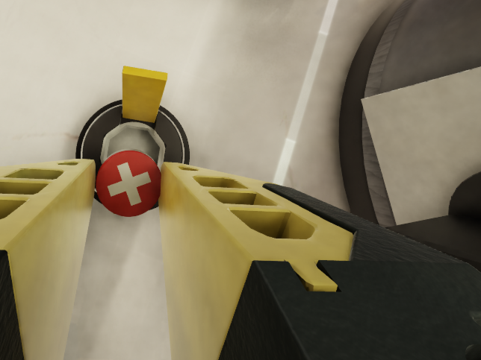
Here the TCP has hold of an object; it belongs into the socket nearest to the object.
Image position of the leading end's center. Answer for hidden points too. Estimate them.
(129, 178)

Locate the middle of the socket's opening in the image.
(132, 157)

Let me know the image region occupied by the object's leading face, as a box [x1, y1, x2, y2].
[98, 148, 159, 209]

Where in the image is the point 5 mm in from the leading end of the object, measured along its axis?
(129, 182)

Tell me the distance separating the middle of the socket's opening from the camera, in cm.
10.9 cm

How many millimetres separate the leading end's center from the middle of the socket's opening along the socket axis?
Unclear from nearly end-on: about 3 to 15 mm. A side view would help.

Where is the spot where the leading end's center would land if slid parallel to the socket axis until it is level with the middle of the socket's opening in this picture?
(129, 176)

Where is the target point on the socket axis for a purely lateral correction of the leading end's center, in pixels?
(132, 157)

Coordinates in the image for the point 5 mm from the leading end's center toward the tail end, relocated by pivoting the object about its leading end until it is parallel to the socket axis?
(128, 179)

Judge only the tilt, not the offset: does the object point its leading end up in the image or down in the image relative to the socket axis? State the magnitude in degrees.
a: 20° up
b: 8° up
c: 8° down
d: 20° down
b

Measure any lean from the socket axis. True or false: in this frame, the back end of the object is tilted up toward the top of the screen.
False

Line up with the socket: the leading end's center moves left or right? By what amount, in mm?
Right, 1.0 mm

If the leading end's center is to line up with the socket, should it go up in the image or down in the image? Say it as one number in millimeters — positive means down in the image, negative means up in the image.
-7.7

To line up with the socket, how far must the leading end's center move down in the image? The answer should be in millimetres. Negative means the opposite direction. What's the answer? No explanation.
-7.7

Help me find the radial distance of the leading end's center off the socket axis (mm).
7.7 mm
